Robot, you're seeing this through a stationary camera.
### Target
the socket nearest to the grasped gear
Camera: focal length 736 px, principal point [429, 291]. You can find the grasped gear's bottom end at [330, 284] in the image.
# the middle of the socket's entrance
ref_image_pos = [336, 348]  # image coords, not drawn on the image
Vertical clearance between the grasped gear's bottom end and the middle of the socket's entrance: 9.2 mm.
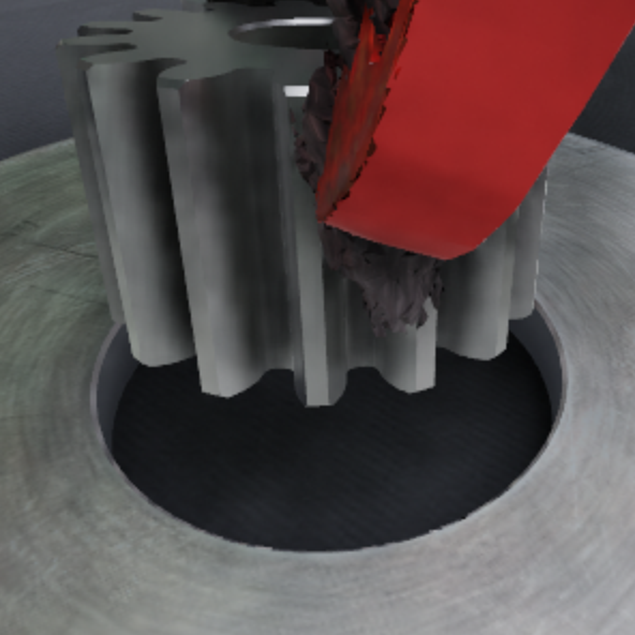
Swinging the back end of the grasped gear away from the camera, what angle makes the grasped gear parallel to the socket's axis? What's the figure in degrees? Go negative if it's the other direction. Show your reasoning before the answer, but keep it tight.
If it were straight, the grasped gear would be seen about 53° from end-on
It's seen about 62° from end-on
Its back end leans 62 - 53 = 9° away from the camera, so its leading end points toward the camera
=> -9
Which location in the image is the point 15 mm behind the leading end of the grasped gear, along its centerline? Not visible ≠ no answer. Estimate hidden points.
[323, 144]
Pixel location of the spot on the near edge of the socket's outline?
[346, 548]
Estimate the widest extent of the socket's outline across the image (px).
465
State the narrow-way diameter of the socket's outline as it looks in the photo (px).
317
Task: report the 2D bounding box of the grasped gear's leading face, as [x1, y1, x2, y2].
[114, 208, 532, 410]
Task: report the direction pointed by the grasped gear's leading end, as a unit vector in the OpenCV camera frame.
[-0.03, 0.88, 0.48]
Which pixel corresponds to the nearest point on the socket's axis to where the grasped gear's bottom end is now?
[334, 283]
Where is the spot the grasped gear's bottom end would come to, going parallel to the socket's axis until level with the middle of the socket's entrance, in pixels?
[332, 349]
